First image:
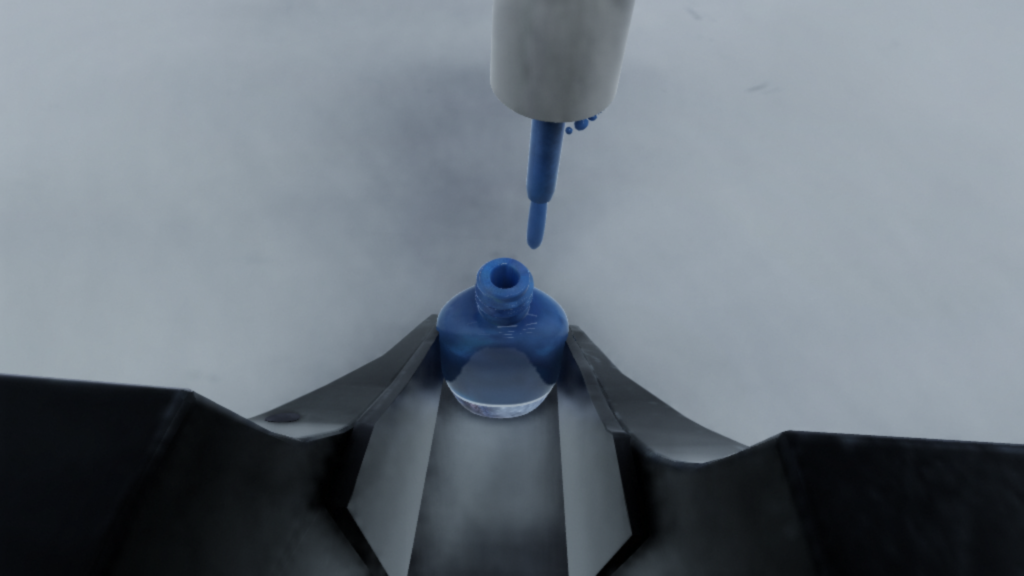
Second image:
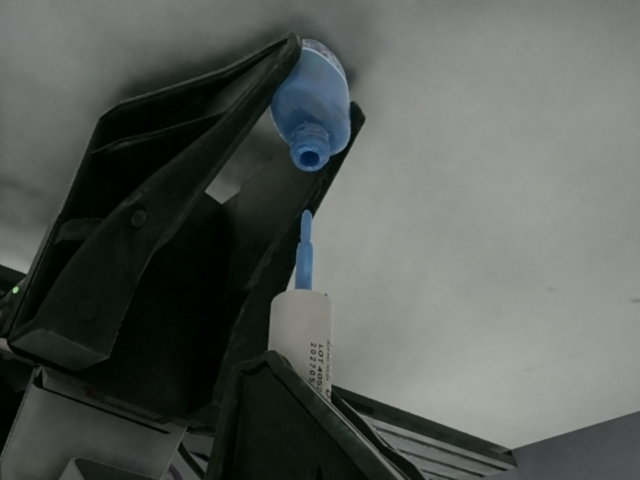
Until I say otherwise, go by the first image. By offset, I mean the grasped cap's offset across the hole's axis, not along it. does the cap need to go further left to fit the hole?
yes
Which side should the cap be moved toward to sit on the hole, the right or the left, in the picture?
left
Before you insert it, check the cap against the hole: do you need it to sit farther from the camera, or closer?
Farther
